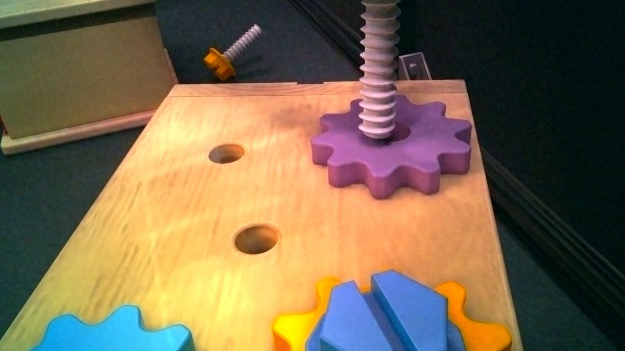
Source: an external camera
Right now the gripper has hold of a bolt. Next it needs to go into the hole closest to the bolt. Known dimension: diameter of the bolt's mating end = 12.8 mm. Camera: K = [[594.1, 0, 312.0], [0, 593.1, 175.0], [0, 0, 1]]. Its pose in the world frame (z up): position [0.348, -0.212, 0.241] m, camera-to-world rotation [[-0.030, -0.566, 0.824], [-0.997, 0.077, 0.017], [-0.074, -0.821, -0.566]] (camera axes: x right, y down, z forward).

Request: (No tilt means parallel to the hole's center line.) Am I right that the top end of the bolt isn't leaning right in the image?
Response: No
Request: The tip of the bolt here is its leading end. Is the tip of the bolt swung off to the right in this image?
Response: No.
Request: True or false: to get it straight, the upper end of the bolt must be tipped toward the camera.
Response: True
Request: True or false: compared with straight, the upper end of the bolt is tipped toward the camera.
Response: False
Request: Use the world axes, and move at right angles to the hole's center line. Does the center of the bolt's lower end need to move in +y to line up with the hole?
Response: no
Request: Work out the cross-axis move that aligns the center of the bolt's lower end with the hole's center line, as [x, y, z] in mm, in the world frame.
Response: [4.9, -5.9, 0.0]
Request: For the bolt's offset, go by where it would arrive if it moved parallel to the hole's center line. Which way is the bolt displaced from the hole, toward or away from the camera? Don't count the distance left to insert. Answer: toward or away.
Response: toward
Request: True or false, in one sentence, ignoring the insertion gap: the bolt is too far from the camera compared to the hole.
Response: False, it is not too far from the camera.
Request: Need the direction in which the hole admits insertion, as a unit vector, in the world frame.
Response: [0.00, 0.00, -1.00]
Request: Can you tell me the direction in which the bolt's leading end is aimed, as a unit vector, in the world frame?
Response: [-0.10, 0.06, -0.99]
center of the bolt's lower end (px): (375, 132)
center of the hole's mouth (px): (390, 131)
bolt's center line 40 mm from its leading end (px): (379, 8)
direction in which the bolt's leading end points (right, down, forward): [0.02, 0.88, 0.48]
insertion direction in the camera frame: [0.07, 0.82, 0.57]
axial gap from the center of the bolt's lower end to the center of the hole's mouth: 2.9 mm
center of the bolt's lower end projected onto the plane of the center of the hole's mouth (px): (375, 140)
